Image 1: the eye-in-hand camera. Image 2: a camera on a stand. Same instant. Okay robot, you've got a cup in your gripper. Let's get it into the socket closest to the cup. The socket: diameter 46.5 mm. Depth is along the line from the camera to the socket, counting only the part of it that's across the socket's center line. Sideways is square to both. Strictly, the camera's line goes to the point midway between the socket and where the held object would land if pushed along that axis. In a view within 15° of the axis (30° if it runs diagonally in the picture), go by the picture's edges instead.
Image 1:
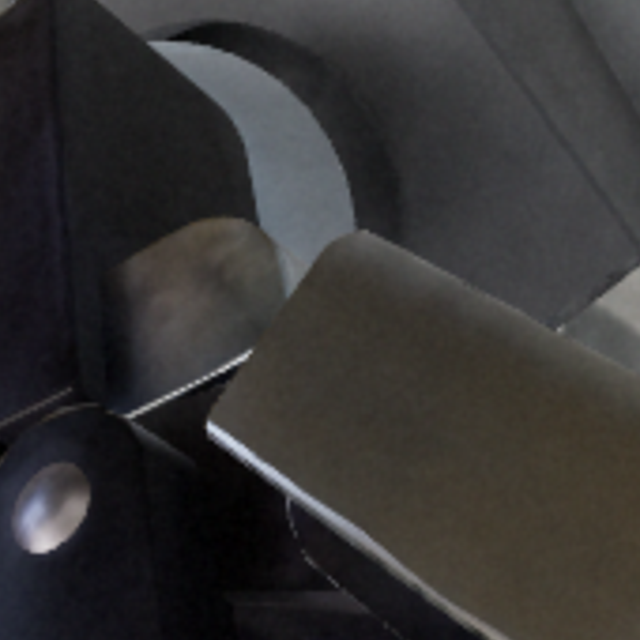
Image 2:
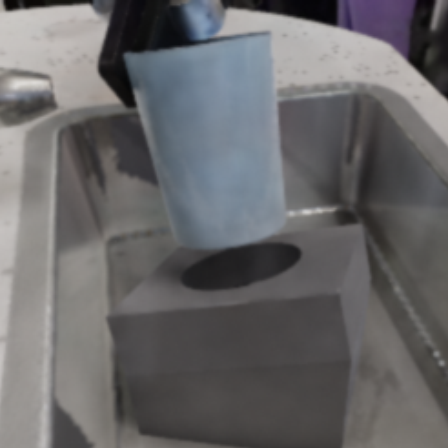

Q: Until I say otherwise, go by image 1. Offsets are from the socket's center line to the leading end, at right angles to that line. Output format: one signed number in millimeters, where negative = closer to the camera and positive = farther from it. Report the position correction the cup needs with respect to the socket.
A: 0.8
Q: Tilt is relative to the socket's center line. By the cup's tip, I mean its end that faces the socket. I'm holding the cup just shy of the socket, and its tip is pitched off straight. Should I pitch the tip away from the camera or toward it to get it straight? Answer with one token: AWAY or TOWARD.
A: AWAY
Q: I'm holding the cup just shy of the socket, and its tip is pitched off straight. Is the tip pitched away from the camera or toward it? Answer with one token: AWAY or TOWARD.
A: TOWARD
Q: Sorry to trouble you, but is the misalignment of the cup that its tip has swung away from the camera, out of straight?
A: No
